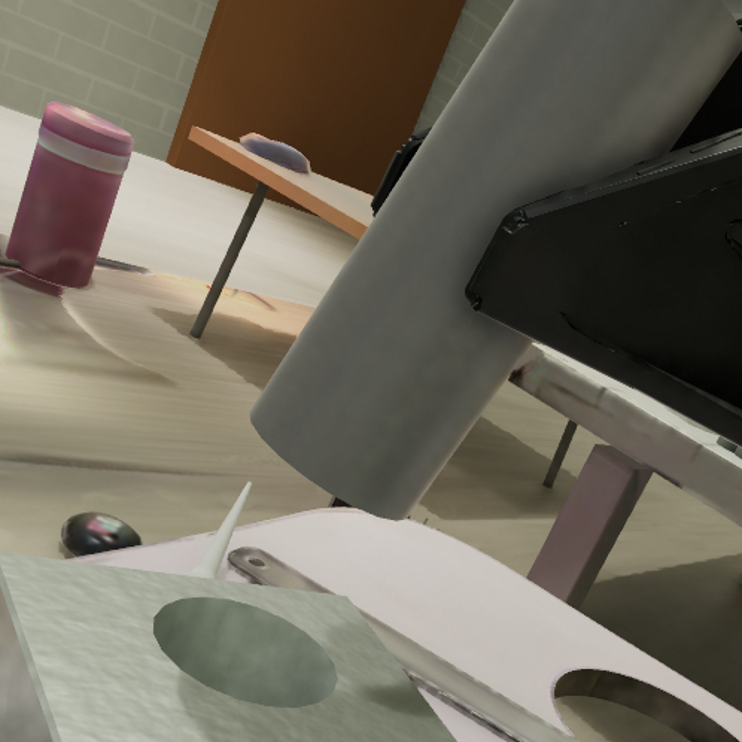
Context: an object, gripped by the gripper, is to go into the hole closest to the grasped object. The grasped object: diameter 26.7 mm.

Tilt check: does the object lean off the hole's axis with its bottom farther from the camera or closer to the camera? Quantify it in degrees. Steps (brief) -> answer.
If it were straight, the object would be seen about 72° from end-on
It's seen about 75° from end-on
Its top leans 75 - 72 = 3° farther from the camera, so its bottom points closer to the camera
Answer: Closer, 3°
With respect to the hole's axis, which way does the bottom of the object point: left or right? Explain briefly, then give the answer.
Bottom at (331, 463)
50 mm back along its center line: (536, 160)
If it were straight, that would be at (476, 121)
The difference has a component of 72.0 px right
At about 7.77 px/mm, that's 72.0 / 7.77 = 9.3 mm
Its top leans asin(9.3 / 50) = 11° that way, so its bottom points left
Answer: Left
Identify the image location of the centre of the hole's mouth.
(248, 649)
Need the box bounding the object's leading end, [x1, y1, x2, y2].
[250, 407, 408, 521]
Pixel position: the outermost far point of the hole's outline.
(264, 609)
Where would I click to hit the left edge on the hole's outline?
(155, 613)
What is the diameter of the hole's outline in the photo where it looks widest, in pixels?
193 px
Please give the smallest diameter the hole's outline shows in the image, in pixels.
92 px
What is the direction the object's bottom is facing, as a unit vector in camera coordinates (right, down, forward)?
[-0.58, 0.77, 0.26]
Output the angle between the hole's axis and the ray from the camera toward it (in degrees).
61°
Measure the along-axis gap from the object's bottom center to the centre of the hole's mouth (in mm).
33.2 mm
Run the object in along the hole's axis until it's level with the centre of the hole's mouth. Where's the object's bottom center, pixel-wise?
(251, 650)
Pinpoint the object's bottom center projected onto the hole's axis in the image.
(327, 461)
